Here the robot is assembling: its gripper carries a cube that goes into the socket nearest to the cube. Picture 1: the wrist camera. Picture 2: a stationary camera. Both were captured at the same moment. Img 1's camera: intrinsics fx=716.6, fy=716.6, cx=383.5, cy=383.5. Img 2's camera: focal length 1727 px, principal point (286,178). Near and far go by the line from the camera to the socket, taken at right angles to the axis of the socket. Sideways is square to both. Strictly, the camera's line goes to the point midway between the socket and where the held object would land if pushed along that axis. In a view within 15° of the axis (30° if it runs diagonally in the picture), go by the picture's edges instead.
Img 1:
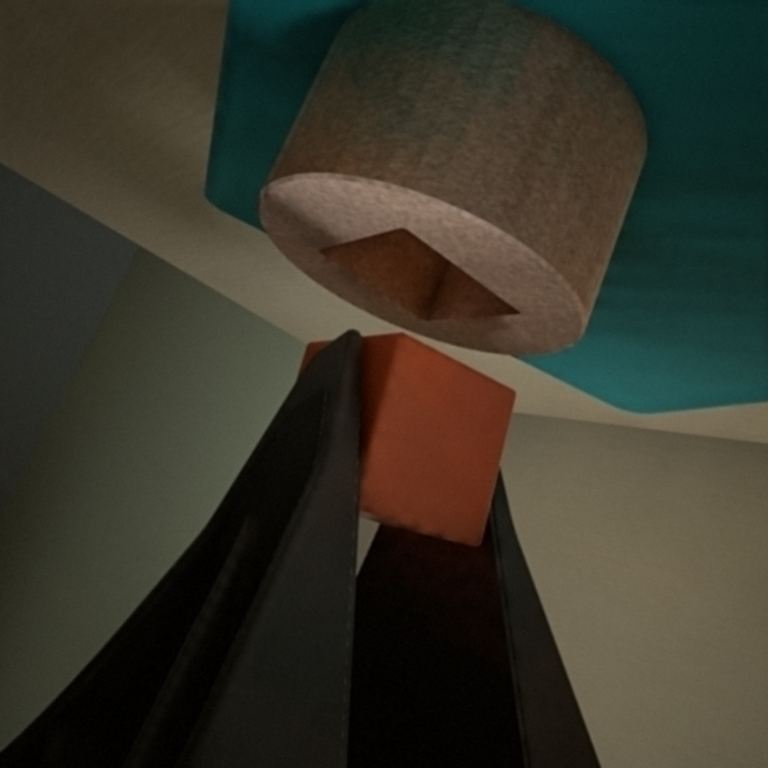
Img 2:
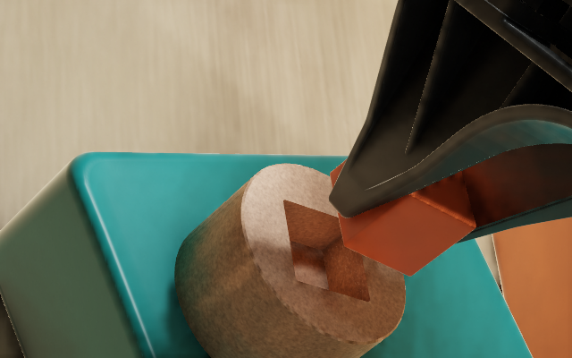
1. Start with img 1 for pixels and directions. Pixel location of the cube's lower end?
(410,364)

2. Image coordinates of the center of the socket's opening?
(415,280)

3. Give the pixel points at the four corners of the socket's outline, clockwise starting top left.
(315,250), (403,226), (522,314), (424,321)

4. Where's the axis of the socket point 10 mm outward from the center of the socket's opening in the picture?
(396,327)

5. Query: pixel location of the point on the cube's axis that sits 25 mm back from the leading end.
(374,493)

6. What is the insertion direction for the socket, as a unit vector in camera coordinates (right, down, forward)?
[0.37, -0.90, 0.21]

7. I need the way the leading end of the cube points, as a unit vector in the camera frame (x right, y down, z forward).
[0.27, -0.94, 0.21]

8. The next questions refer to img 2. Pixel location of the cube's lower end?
(369,225)

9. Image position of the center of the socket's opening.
(326,250)

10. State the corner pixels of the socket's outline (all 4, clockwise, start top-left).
(282,199), (355,223), (370,302), (296,280)

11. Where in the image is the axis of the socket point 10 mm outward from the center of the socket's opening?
(346,234)

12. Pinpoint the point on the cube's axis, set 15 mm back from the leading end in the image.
(402,199)

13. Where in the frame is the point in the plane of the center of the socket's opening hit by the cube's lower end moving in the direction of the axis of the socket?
(338,250)

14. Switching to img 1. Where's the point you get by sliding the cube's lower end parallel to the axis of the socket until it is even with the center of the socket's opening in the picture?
(439,293)

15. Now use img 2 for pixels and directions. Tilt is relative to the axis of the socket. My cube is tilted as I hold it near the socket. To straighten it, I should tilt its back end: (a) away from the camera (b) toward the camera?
b

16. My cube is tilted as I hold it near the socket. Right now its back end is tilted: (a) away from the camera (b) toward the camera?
a

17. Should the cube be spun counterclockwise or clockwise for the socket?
Counterclockwise

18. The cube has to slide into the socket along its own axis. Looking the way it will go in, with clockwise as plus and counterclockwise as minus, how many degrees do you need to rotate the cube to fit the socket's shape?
-3°

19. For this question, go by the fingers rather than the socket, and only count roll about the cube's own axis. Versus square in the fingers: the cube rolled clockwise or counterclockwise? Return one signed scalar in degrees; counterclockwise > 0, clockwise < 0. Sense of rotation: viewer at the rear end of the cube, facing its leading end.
0

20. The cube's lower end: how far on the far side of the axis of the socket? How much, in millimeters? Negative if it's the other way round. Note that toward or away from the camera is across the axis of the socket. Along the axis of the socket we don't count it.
5

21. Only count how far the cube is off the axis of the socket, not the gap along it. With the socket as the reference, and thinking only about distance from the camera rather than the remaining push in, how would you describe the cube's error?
Further from the camera than the target

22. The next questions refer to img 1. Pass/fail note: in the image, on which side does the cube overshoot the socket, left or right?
Right

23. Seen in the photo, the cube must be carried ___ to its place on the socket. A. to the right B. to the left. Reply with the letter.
B
